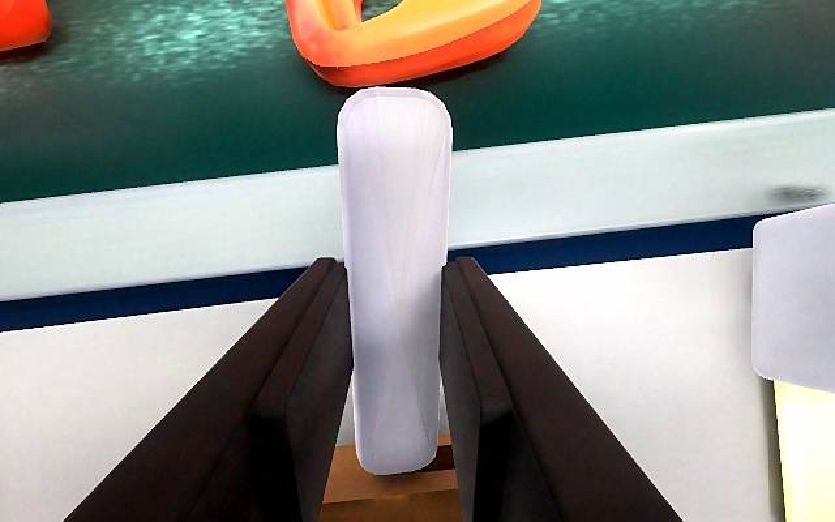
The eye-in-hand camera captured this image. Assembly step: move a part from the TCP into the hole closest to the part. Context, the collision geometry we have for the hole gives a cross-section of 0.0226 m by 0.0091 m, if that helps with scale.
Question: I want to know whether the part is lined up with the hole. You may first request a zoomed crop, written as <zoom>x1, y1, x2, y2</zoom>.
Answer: <zoom>180, 102, 600, 522</zoom>
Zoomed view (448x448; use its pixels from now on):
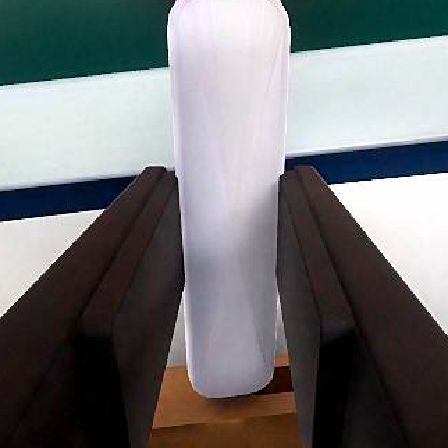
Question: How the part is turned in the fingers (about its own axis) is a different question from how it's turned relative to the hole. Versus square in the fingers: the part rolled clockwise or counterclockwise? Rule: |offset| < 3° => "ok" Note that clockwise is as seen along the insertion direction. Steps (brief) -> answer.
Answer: Across its leading end, its midline runs from (201, 391) to (261, 383)
Square in the fingers, that would run from (201, 388) to (262, 386)
So it's rolled about 7° counterclockwise
Answer: counterclockwise
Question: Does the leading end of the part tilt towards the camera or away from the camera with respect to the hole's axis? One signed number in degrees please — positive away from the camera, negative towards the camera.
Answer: 12
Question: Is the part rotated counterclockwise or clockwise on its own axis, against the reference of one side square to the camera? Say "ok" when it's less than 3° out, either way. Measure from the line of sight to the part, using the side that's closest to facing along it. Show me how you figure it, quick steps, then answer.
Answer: Across its leading end, its midline runs from (201, 391) to (261, 383)
Square to the camera, that would run from (201, 388) to (262, 386)
So it's rolled about 5° counterclockwise
Answer: counterclockwise
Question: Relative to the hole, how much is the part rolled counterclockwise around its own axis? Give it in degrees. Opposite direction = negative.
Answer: 8
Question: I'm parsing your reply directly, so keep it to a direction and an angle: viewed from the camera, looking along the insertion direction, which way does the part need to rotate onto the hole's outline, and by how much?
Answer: clockwise 8°
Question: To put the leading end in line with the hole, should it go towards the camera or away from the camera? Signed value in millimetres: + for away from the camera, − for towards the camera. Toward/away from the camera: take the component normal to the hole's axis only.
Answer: 1.6
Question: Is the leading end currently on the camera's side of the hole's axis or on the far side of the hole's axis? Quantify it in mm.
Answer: camera's side, 1.6 mm
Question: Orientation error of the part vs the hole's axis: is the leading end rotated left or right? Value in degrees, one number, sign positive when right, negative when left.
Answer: -7
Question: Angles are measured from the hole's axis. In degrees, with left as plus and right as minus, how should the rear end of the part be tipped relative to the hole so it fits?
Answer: +7°
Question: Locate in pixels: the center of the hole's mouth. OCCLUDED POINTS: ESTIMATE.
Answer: (292, 377)
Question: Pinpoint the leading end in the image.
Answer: (232, 387)
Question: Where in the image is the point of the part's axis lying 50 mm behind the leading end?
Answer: (230, 199)
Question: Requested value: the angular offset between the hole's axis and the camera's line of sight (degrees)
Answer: 51°
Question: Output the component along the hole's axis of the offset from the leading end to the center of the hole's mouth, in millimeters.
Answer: 1.1 mm
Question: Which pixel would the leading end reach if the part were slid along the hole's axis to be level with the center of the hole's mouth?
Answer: (232, 391)
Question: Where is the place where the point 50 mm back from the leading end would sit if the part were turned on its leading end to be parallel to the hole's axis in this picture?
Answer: (204, 186)
